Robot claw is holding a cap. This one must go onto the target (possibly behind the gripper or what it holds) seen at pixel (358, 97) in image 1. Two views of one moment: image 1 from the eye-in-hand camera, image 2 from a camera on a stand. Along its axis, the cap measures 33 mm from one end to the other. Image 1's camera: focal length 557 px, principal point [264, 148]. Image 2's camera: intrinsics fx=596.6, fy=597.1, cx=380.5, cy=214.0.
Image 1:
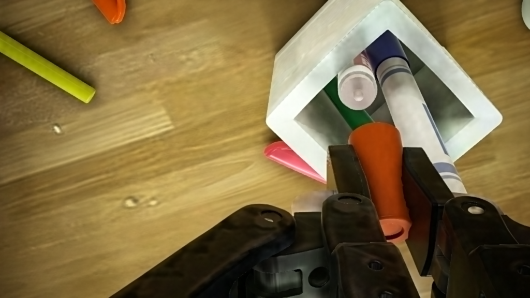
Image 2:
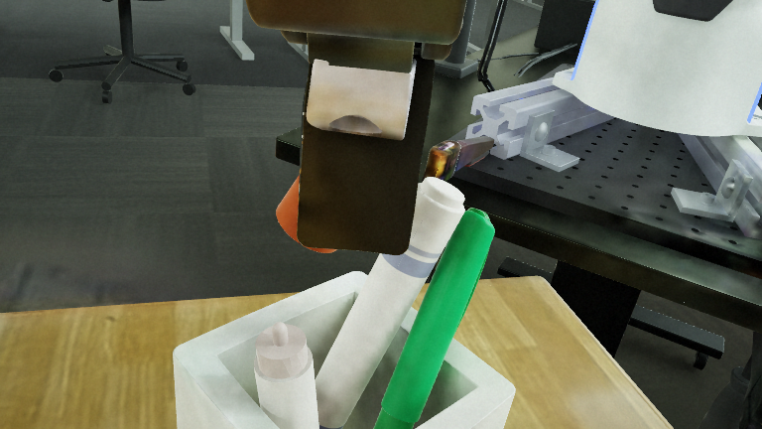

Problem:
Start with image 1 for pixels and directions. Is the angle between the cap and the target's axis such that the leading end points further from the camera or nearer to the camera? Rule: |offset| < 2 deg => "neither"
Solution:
nearer

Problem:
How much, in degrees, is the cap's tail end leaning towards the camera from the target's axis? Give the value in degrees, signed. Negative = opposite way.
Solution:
-26

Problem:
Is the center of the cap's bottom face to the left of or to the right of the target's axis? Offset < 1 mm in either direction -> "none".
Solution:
right

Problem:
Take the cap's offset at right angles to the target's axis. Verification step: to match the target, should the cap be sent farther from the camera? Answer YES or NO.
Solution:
NO

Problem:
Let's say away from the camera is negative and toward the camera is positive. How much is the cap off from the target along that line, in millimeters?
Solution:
-5 mm

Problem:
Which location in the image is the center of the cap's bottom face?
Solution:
[374, 138]

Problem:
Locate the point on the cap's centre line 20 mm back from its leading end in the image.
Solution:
[382, 192]

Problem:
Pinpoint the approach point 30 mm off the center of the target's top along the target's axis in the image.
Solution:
[367, 131]

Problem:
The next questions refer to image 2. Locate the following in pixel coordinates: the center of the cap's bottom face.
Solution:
[307, 228]

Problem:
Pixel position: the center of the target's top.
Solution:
[279, 324]

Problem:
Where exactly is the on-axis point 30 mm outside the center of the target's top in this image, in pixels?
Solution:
[286, 212]

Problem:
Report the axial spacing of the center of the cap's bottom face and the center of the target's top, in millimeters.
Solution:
25

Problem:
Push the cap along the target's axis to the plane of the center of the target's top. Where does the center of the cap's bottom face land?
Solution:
[300, 319]

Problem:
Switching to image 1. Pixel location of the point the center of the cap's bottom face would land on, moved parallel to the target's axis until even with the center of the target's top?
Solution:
[366, 109]

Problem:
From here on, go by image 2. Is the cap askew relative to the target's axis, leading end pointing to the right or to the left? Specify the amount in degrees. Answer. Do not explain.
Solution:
27 deg left
